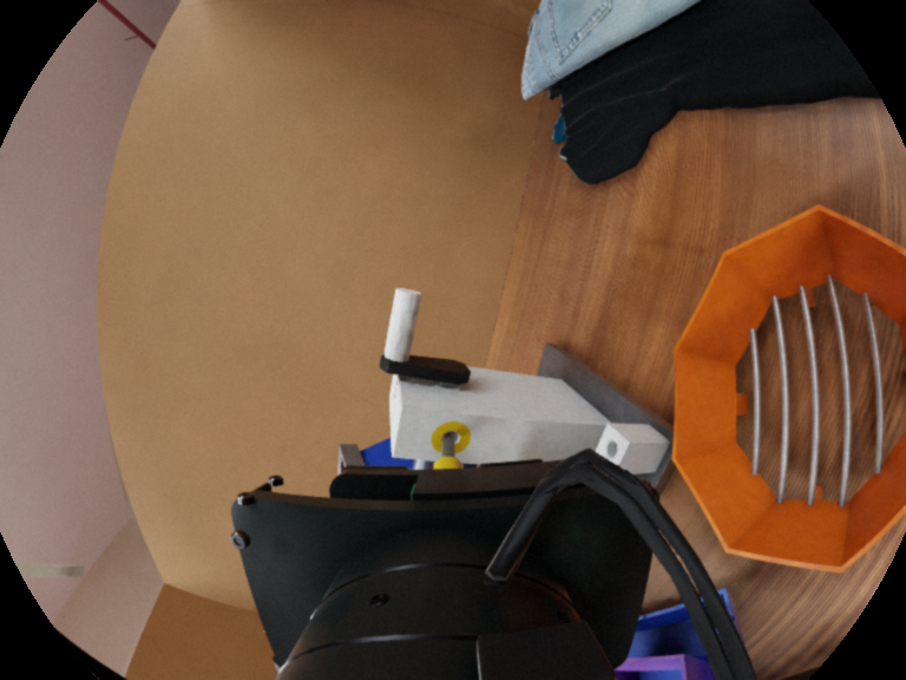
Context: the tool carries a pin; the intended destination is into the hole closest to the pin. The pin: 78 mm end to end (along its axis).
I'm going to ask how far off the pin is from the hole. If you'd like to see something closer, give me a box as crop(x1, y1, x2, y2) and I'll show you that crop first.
crop(360, 390, 480, 510)
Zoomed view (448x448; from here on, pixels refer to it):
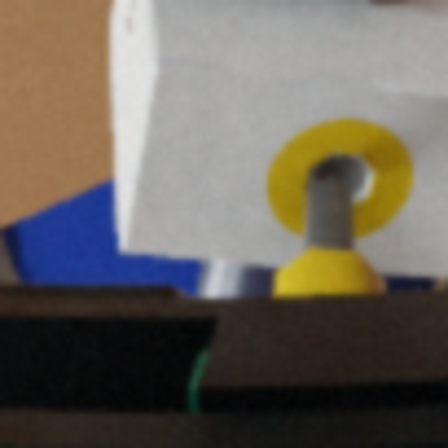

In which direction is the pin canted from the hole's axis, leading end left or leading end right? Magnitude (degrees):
right, 8°

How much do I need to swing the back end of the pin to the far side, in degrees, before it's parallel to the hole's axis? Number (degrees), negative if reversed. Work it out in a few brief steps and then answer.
If it were straight, the pin would be seen about 35° from end-on
It's seen about 26° from end-on
Its back end leans 35 - 26 = 9° to the near side, so its leading end points to the far side
Answer: 9
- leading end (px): [329, 187]
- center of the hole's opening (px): [340, 182]
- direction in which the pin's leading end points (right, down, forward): [-0.01, -0.17, 0.99]
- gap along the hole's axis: 1.2 mm
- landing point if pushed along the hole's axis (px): [328, 183]
